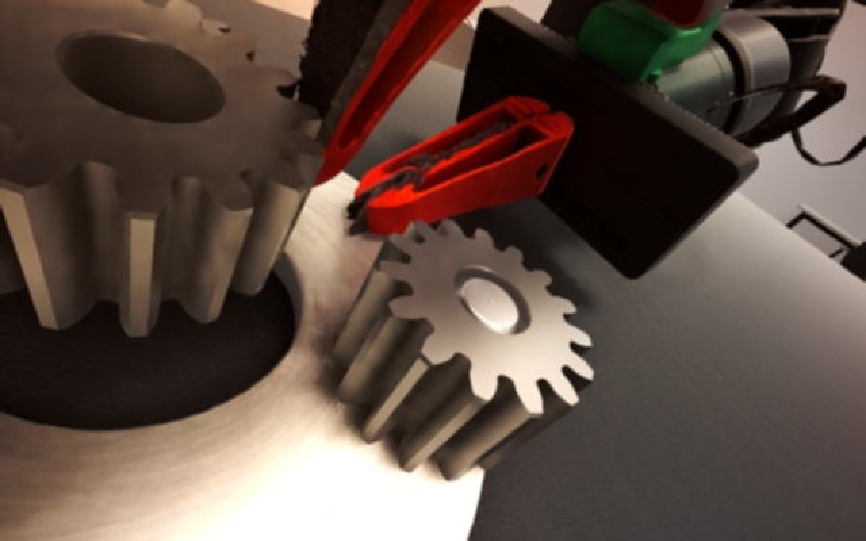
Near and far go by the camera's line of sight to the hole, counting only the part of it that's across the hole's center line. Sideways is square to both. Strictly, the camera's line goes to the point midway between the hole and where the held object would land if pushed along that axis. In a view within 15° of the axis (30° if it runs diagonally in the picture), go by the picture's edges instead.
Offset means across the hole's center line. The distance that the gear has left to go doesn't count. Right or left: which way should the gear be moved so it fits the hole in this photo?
right
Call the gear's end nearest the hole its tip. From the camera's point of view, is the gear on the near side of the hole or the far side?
The far side.
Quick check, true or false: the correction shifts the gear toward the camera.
True
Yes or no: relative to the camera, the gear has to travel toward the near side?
Yes
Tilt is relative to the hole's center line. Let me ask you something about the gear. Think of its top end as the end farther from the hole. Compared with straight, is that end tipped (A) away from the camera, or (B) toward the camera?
B
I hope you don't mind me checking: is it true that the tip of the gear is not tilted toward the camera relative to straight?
Yes
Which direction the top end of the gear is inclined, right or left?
It is inclined to the right.
